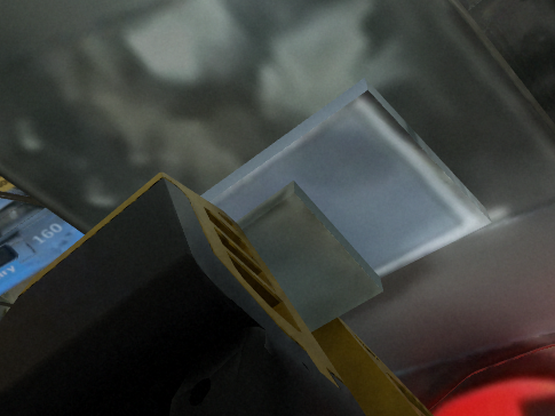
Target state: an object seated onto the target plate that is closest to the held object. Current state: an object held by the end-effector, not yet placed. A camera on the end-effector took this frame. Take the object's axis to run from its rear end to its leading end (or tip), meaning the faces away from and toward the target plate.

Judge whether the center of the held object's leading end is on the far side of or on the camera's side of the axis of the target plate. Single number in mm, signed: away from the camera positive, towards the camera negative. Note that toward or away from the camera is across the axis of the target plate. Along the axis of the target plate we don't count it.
+0.2
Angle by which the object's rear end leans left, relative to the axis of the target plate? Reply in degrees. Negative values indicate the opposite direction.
+0.3
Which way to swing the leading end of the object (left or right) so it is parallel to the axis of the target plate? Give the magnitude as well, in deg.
left, 0.3°
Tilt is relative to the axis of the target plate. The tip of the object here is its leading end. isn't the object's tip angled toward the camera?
no
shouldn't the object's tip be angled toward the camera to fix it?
yes
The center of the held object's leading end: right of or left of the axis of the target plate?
left
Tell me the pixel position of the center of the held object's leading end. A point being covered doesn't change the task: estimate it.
(242, 293)
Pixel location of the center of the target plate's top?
(246, 270)
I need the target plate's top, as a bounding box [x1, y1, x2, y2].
[45, 86, 493, 386]
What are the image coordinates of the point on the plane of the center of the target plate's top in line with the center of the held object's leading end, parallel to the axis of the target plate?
(243, 271)
